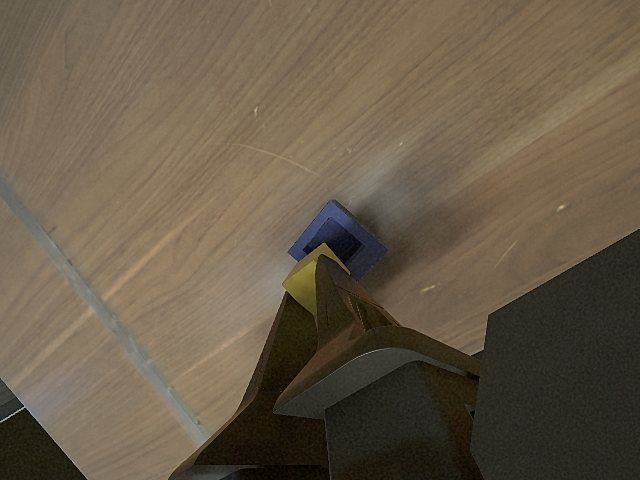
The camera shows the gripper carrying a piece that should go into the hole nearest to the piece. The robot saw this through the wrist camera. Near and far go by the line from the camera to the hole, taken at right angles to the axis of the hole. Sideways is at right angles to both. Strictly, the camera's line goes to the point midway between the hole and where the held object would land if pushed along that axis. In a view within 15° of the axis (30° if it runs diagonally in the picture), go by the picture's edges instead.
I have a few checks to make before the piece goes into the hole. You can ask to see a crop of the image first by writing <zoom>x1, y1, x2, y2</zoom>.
<zoom>240, 220, 390, 370</zoom>
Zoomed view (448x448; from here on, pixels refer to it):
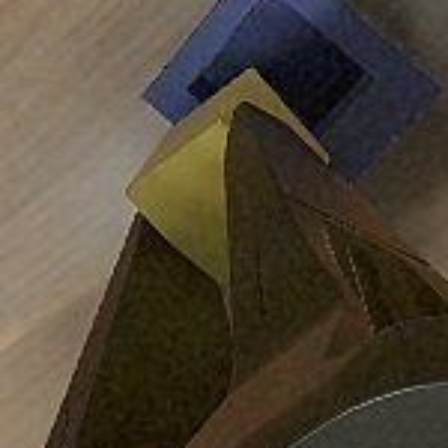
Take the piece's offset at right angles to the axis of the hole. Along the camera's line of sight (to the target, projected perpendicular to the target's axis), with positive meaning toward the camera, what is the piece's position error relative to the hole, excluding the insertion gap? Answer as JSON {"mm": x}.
{"mm": -13.4}
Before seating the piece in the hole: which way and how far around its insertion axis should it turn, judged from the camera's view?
counterclockwise 10.4°
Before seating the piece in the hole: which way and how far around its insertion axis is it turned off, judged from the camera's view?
clockwise 10.4°
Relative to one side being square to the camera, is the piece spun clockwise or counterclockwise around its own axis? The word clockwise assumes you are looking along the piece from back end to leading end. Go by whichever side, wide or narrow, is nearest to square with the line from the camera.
Clockwise
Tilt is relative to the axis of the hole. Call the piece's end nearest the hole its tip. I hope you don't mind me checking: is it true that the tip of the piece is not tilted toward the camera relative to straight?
No
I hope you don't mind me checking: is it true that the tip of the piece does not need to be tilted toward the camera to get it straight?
Yes
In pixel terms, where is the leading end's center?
[247, 143]
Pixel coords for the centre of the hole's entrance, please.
[277, 83]
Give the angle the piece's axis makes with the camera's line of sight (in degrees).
30.9
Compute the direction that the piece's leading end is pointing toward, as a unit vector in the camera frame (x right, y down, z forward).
[0.23, -0.35, 0.91]
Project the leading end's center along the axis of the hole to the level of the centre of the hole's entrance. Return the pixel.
[249, 138]
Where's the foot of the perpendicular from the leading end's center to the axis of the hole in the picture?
[275, 87]
